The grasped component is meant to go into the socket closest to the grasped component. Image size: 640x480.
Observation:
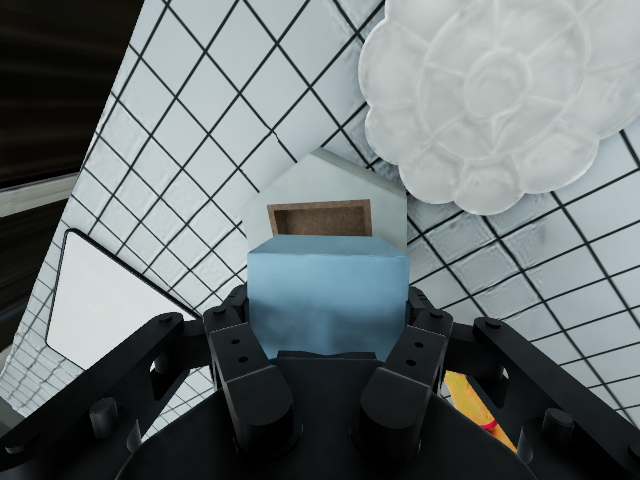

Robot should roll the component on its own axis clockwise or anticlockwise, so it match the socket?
anticlockwise

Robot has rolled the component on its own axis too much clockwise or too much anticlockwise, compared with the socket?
clockwise

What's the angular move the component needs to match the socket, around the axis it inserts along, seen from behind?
6.4 degrees counterclockwise

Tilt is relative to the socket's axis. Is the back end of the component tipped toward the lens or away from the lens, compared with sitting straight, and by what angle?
Toward the lens, 21.5°

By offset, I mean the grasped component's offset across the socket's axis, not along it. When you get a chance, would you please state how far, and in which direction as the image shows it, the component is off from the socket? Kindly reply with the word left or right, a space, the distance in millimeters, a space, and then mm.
right 13.9 mm

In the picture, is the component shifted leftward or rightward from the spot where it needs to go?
It's shifted rightward.

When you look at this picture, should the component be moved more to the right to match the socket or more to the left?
left

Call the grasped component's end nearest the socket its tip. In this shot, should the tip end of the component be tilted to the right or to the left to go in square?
It should be tilted to the right.

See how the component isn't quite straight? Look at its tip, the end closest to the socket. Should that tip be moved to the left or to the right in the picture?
Right
